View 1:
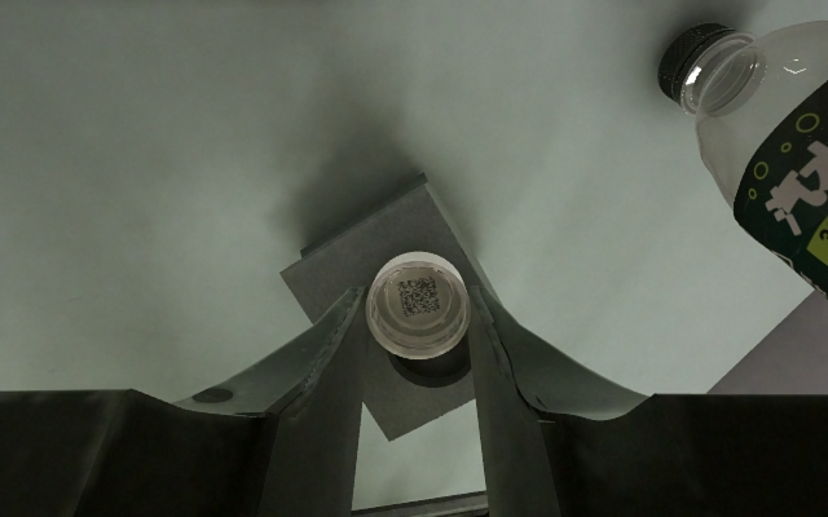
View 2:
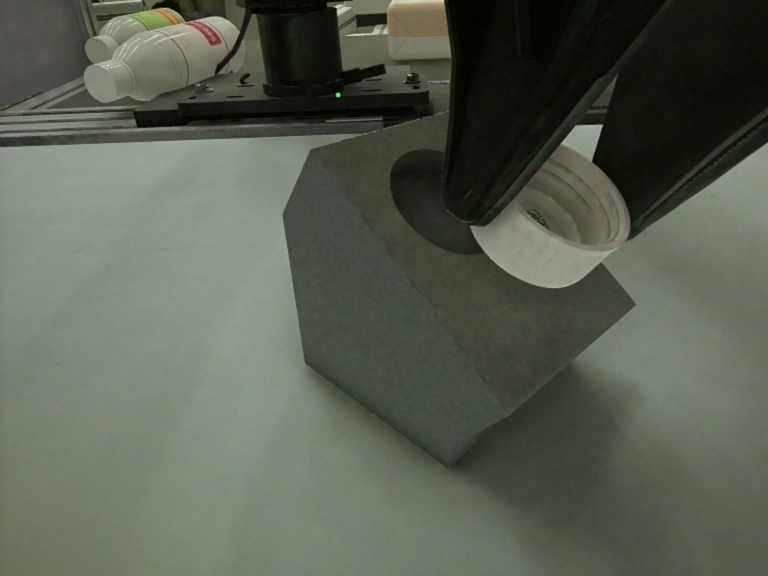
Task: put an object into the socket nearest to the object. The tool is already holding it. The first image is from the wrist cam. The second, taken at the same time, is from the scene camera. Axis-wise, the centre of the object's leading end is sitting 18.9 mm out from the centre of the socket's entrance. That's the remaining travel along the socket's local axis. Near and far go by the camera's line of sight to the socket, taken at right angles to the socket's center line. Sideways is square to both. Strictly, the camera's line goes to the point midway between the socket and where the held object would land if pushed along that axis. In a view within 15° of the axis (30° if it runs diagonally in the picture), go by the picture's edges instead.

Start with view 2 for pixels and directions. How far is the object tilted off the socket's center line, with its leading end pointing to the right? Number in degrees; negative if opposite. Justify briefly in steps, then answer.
Leading end at [526, 234]
10 mm back along its center line: [552, 203]
If it were straight, that would be at [556, 206]
The difference has a component of 4.5 px to the left
At about 5.01 px/mm, that's 4.5 / 5.01 = 0.9 mm
Its tail end leans asin(0.9 / 10) = 5° that way, so its leading end points to the right
So: 5

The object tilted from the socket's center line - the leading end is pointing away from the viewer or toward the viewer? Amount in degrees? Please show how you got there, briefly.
Leading end at [526, 234]
10 mm back along its center line: [552, 203]
If it were straight, that would be at [556, 206]
The difference has a component of 0.3 px away from the viewer
At about 2.89 px/mm, that's 0.3 / 2.89 = 0.1 mm
Its tail end leans asin(0.1 / 10) = 1° that way, so its leading end points toward the viewer
So: 1° toward

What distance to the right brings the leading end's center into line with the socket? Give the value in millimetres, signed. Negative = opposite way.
-18.8

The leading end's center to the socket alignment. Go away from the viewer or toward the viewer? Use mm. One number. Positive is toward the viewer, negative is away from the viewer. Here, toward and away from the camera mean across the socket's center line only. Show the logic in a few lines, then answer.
View 2: leading end at [526, 234], socket at [449, 199]
View 1: leading end at [418, 295], socket at [432, 344]
Let g be the gap along the axis, d the offset away from view 2's camera, and s the offset to the right in view 2
s ≈ 18.8 mm
In view 2 it looks 4.4 mm out along the axis: 0.77 g + 0.64 d - 0.05 s = 4.4
In view 1 it looks -6.1 mm across the axis (right is positive): -0.61 d - 0.79 s = -6.1
Solving: g = 18.9 mm, d = -14.3 mm
So: -14.3
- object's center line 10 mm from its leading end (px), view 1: [418, 306]
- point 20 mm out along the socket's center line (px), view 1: [429, 367]
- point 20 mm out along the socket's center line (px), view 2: [491, 146]
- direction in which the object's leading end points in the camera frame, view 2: [-0.34, 0.55, 0.76]
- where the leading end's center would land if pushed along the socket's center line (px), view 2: [479, 278]
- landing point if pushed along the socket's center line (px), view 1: [422, 280]

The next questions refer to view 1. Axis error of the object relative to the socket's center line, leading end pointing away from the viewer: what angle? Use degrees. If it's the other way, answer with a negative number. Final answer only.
-3

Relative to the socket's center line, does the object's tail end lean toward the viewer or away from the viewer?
away
